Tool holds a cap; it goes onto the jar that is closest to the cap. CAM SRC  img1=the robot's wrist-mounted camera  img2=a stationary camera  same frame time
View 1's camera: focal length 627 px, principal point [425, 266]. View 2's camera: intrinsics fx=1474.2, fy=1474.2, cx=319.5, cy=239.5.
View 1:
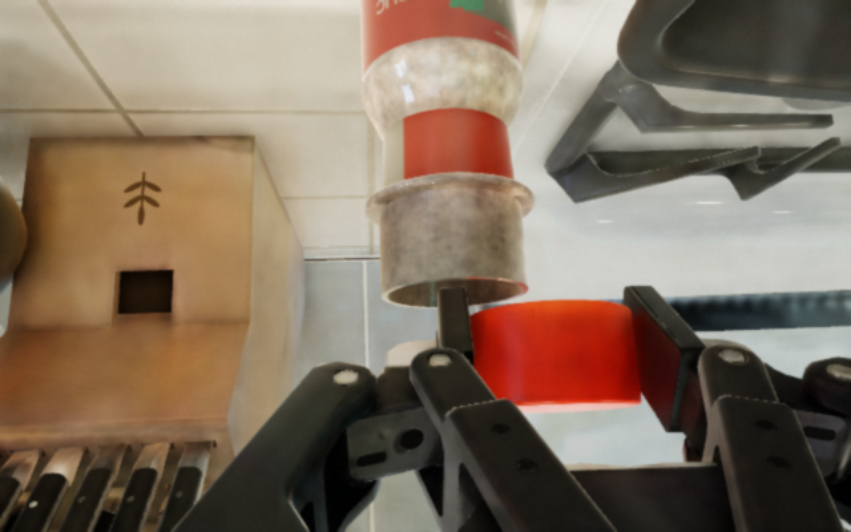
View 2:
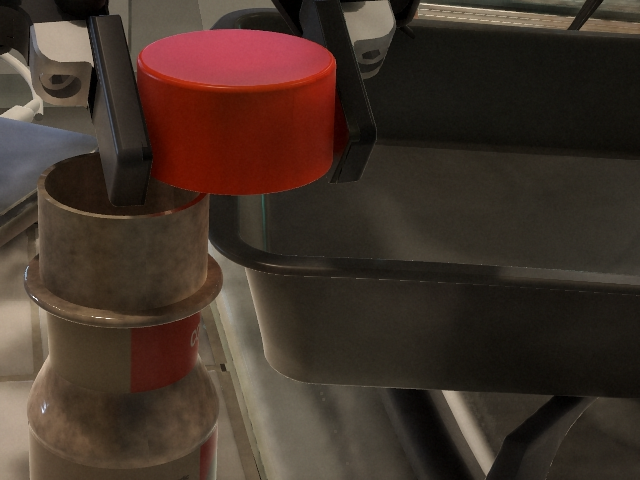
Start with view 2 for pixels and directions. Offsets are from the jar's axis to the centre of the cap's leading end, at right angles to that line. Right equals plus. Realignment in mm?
-24 mm
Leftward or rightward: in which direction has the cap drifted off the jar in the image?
Rightward
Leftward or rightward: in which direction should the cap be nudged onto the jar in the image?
Leftward
